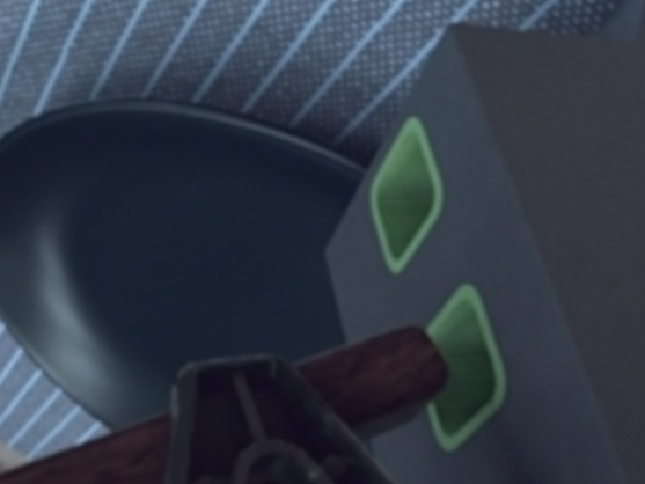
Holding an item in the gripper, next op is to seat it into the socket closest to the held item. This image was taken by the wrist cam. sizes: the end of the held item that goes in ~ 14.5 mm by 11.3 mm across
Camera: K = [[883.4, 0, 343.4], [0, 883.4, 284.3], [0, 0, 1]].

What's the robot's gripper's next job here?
Swing the item's tail end 15 degrees toward the top of the picture and 8 degrees further from the camera, pivoting on its leading end. Shift the item 6.8 mm further from the camera. Then push it straight in.

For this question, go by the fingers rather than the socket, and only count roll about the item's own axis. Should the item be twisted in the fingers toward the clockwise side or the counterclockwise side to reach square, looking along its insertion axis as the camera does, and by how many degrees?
the counterclockwise side, 2 degrees

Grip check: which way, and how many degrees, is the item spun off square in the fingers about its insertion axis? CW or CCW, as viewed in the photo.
CW 2°

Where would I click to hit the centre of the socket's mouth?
x=456, y=369

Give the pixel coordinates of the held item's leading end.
x=421, y=368

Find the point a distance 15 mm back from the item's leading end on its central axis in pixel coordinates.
x=337, y=401

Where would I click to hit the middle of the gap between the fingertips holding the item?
x=218, y=395

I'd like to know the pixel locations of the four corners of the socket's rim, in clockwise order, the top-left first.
x=468, y=289, x=502, y=390, x=444, y=444, x=418, y=351

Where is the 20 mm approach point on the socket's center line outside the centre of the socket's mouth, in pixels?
x=338, y=376

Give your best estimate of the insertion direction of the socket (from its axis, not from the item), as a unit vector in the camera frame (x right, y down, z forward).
[0.92, -0.01, 0.38]

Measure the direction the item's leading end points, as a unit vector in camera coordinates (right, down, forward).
[0.82, -0.25, 0.52]

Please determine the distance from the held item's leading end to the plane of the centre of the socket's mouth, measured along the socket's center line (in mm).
9.6 mm

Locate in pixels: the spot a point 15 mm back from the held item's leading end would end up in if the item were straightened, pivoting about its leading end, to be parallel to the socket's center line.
x=326, y=373

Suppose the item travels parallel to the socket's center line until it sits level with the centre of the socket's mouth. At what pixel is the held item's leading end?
x=478, y=365
